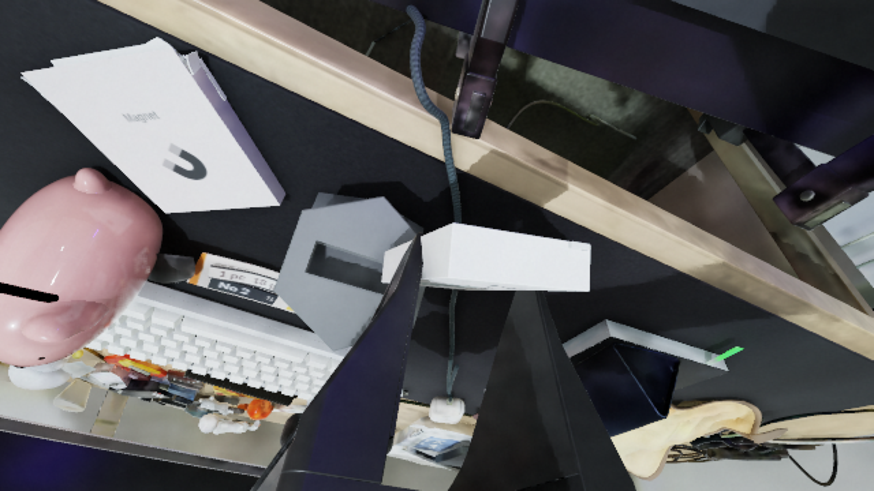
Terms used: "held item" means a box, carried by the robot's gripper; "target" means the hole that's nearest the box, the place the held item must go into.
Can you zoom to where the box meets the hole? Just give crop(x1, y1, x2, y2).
crop(270, 80, 600, 410)
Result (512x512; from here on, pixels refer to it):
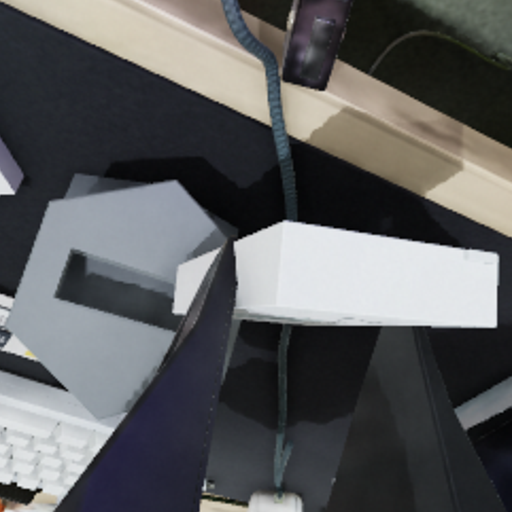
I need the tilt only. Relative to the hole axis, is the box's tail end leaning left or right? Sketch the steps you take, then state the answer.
Leading end at [246, 296]
50 mm back along its center line: [312, 288]
If it were straight, that would be at [298, 293]
The difference has a component of 13.7 px right
At about 3.72 px/mm, that's 13.7 / 3.72 = 3.7 mm
Its tail end leans asin(3.7 / 50) = 4° that way, so its leading end points left
So: Right
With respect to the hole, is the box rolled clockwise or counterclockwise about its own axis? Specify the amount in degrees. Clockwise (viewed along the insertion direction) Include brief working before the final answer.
Across its leading end, its midline runs from [244, 320] to [248, 273]
Matched to the hole, that would run from [240, 319] to [252, 274]
So it's rolled about 11° counterclockwise
So: 11 degrees counterclockwise
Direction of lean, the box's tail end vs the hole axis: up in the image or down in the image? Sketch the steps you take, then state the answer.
Leading end at [246, 296]
50 mm back along its center line: [312, 288]
If it were straight, that would be at [298, 293]
The difference has a component of 5.8 px up in the image
At about 3.96 px/mm, that's 5.8 / 3.96 = 1.5 mm
Its tail end leans asin(1.5 / 50) = 2° that way, so its leading end points down in the image
So: Up
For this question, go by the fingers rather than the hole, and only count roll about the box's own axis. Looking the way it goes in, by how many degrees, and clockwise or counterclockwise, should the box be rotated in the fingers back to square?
It should be rotated 12° clockwise back to square.
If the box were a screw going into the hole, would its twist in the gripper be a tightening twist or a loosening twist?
It would be a loosening twist of 12 degrees.
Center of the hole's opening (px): [138, 295]
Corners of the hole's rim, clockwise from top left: [70, 247], [217, 293], [203, 340], [53, 297]
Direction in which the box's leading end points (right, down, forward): [-0.35, 0.11, 0.93]
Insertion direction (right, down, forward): [-0.28, 0.08, 0.96]
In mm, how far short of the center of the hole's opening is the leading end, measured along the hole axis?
Can't tell exactly from nearly end-on: roughly 0 to 14 mm. A side view would help.
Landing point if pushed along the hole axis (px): [243, 297]
